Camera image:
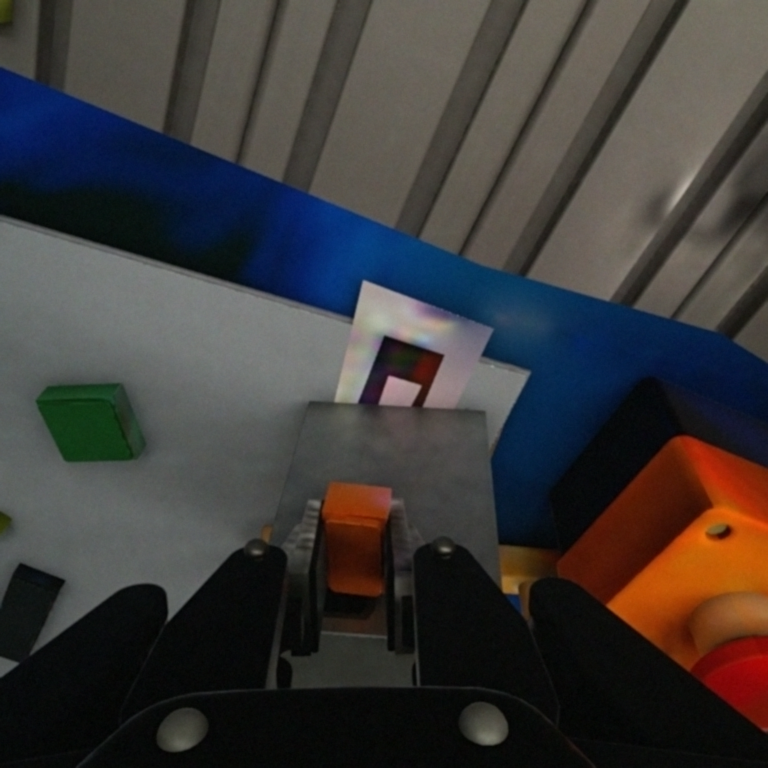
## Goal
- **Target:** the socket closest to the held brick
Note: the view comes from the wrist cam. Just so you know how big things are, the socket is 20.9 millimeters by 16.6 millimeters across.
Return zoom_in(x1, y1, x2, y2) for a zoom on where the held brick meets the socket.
zoom_in(210, 390, 470, 650)
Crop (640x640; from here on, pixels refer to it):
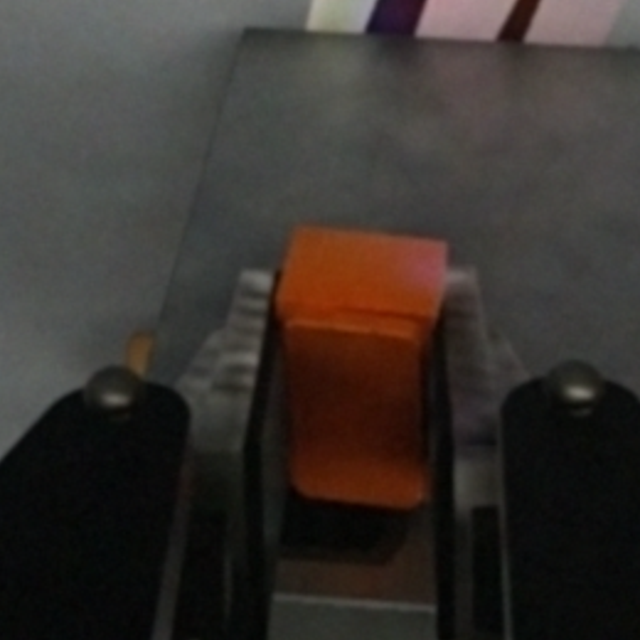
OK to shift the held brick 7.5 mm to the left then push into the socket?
Not yet. Swing the held brick's rear end 4° away from the viewer, pivoting on its leading end. Roll it 3° anticlockwise, as seen from its rear end. Then make that move, and slide it straight in.
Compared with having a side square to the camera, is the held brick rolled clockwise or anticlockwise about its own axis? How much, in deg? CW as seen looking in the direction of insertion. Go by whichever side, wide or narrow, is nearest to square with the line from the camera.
Clockwise, 11°
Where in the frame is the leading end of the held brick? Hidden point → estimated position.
[366, 464]
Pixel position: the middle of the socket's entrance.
[299, 481]
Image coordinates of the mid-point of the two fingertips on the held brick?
[359, 364]
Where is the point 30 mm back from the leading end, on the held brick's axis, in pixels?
[360, 287]
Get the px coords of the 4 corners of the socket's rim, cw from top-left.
[221, 417], [398, 429], [384, 552], [193, 537]
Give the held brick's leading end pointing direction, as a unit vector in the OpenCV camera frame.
[-0.01, 0.78, 0.62]
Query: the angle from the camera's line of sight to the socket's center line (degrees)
38°
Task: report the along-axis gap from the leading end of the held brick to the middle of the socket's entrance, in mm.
2.9 mm
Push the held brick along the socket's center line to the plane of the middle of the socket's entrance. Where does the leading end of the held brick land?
[366, 481]
